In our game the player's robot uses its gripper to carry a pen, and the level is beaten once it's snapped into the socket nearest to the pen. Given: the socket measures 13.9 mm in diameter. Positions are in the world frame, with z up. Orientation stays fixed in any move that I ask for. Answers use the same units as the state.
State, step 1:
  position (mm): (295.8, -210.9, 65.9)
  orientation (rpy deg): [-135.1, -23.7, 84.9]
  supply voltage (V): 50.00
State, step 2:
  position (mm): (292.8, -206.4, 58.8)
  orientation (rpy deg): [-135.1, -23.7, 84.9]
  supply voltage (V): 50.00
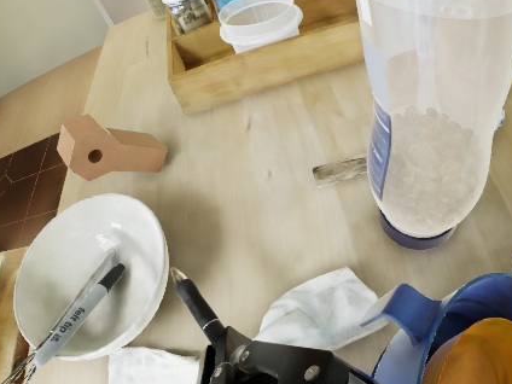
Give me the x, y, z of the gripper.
(292.8, -206.4, 58.8)

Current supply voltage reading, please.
50.00 V
